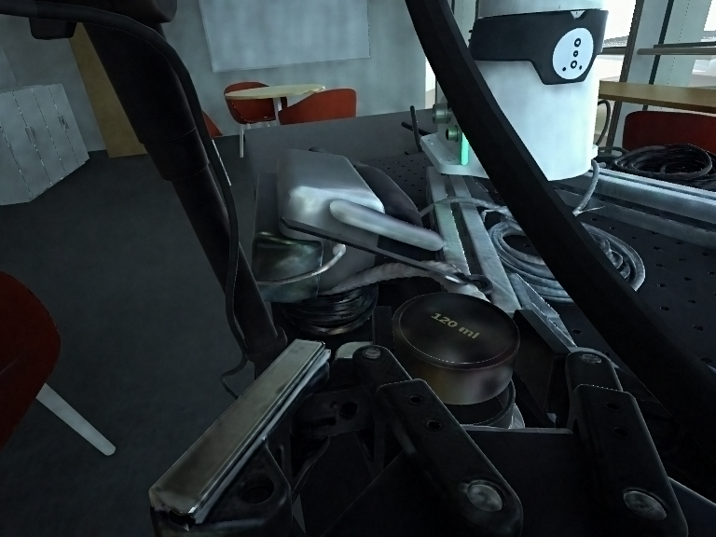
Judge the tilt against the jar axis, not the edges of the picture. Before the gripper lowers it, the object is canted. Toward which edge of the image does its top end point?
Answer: Right
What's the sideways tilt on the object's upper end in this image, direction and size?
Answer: Right, 5°
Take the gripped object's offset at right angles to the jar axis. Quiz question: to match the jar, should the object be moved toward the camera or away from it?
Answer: Away from it
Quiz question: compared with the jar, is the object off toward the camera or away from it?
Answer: Toward it
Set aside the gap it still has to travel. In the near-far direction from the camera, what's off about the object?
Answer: It's too near the camera.
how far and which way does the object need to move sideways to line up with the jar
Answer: 3.9 mm right
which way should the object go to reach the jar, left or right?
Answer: right
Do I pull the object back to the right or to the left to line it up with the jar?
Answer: right
